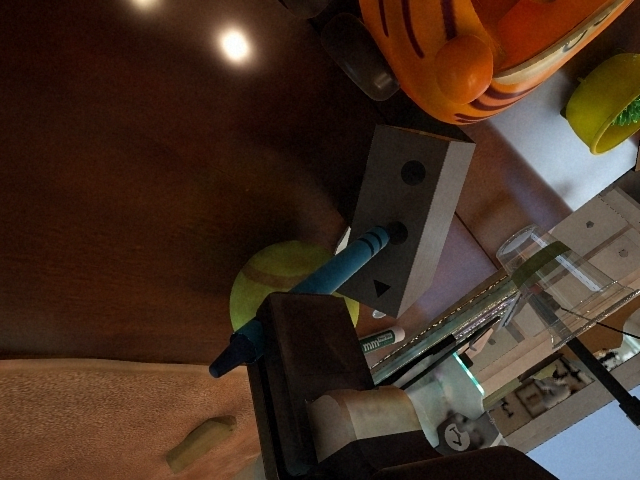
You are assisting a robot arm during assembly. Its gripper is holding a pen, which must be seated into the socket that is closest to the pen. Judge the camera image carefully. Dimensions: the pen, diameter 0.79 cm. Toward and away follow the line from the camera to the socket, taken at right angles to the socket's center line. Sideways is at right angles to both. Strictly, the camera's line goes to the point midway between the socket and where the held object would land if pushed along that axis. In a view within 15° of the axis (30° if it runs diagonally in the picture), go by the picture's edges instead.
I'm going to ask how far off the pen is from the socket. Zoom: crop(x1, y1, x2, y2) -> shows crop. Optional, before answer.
crop(330, 180, 440, 290)
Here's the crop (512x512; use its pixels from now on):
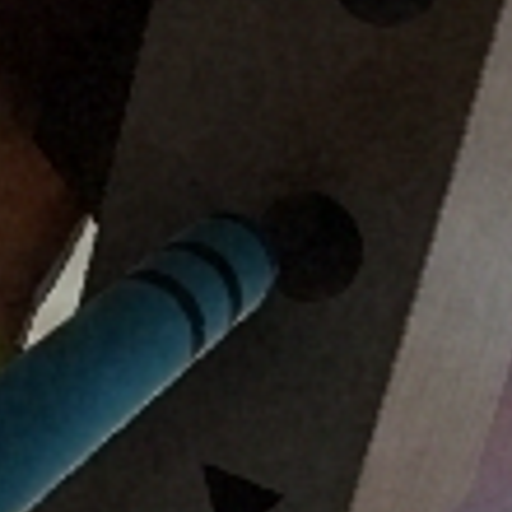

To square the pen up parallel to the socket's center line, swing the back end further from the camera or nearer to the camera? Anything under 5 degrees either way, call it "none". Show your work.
If it were straight, the pen would be seen about 24° from end-on
It's seen about 32° from end-on
Its back end leans 32 - 24 = 8° further from the camera, so its leading end points nearer to the camera
So: Nearer

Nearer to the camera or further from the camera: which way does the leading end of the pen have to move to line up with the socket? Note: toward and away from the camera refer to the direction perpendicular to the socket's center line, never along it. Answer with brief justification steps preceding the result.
Leading end at (233, 257), socket at (307, 247)
Gap along the axis ≈ 3.5 mm
Pushed straight in, it lands at (250, 249)
Its miss has a component of 53.5 px further from the camera
Scale that way ≈ 12.08 px/mm
Offset = 53.5 / 12.08 = 4.4 mm
So: Nearer

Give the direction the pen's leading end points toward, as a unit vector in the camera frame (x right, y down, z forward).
[0.52, -0.35, 0.78]

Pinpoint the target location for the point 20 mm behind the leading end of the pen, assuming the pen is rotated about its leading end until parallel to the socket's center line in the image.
(121, 305)
